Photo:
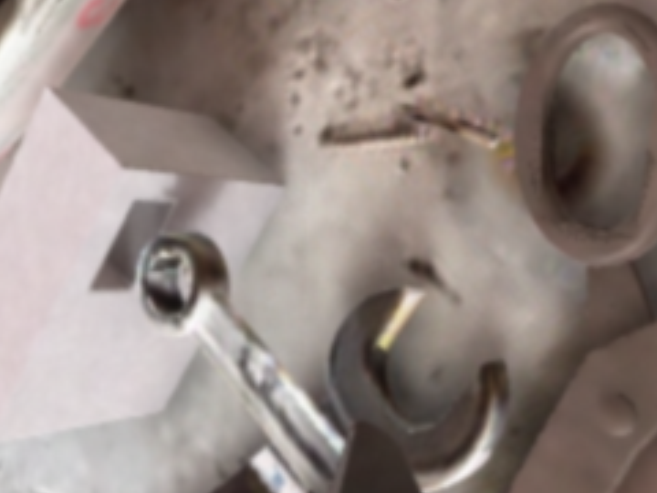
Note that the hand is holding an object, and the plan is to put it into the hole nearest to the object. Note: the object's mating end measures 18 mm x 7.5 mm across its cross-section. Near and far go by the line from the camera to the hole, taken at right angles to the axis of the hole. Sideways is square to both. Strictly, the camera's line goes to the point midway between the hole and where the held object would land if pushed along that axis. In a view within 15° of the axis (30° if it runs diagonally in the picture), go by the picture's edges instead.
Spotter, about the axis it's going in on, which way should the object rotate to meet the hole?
Clockwise

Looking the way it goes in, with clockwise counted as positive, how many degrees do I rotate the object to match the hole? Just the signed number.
+6.0

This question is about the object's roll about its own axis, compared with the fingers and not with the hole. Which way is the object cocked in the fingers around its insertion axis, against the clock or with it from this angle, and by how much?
Against the clock, 6.0°

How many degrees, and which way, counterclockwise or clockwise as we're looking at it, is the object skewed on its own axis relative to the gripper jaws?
6.0 degrees counterclockwise

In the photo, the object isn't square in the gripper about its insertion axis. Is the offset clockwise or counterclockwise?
Counterclockwise

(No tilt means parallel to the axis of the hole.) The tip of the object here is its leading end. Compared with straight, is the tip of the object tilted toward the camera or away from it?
The tip is tilted 2.2° toward the camera.

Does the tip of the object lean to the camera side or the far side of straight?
It leans to the camera side, by 2.2°.

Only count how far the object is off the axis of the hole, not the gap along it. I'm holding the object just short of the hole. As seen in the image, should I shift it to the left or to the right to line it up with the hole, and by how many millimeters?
To the left, 2.9 mm

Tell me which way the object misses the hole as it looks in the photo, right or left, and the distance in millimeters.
Right, 2.9 millimeters

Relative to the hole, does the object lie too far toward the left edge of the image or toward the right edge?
It lies too far toward the right edge.
